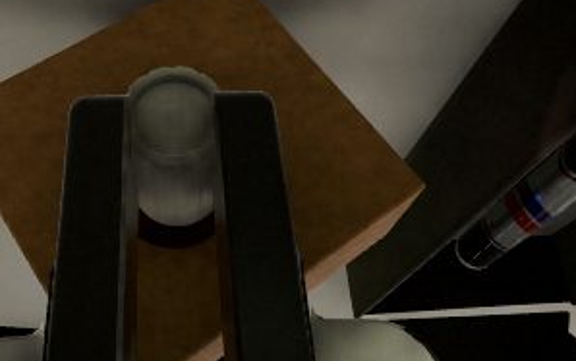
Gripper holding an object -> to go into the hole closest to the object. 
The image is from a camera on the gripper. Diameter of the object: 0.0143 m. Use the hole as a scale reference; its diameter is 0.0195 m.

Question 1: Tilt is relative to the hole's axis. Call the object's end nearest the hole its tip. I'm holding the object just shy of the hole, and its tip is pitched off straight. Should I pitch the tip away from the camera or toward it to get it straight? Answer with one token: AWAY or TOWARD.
TOWARD

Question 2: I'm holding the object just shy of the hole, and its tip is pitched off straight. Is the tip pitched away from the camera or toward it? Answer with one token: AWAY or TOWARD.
AWAY

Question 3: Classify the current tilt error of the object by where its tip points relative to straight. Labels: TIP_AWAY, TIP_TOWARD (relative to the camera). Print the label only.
TIP_AWAY
